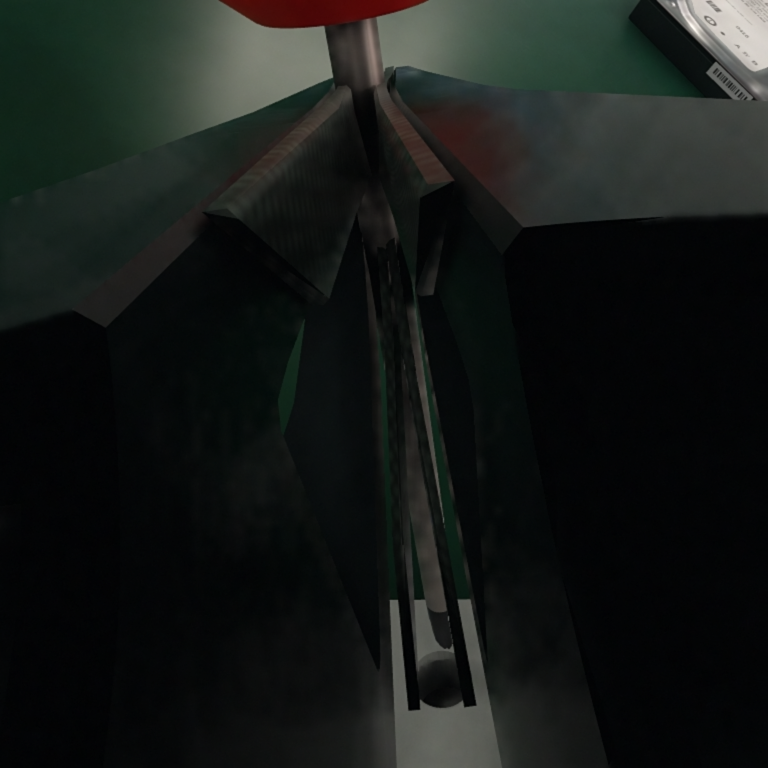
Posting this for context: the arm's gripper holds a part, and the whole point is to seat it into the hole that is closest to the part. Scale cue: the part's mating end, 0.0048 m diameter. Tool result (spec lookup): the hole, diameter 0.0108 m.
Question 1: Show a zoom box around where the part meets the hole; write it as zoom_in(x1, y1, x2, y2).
zoom_in(360, 550, 530, 720)
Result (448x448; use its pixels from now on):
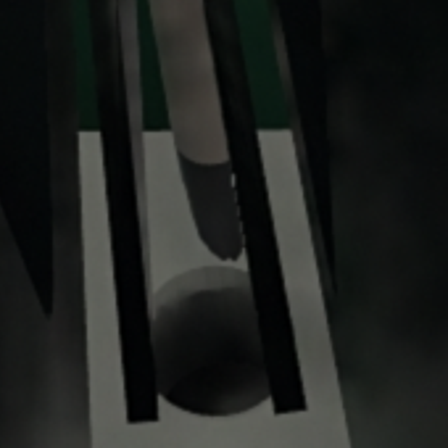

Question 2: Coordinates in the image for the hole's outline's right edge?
(294, 328)

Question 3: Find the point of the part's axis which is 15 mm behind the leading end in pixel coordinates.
(209, 120)

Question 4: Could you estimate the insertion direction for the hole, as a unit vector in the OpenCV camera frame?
[0.13, 0.78, 0.61]

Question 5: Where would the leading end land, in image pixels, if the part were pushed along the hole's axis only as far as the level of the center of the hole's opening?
(234, 289)

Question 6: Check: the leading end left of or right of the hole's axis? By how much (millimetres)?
right, 1.7 mm

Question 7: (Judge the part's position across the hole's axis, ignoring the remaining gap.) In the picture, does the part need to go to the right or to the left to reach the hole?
It needs to go to the left.

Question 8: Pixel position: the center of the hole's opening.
(215, 338)

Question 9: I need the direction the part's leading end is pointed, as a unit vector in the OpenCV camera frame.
[0.14, 0.79, 0.60]

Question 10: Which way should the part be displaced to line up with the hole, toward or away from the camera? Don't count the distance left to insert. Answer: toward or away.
toward

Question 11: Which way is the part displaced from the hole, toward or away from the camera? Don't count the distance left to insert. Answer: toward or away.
away

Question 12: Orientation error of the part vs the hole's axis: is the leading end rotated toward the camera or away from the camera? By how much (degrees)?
toward, 0.9 deg

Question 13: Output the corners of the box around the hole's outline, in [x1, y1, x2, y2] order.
[136, 265, 295, 416]

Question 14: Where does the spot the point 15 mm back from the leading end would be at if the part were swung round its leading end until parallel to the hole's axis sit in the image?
(212, 123)

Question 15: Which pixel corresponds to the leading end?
(229, 254)

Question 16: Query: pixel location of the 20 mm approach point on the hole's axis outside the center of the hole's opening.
(190, 167)

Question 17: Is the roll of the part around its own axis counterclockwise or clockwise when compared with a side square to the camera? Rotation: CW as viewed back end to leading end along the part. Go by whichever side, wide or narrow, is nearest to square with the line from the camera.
clockwise
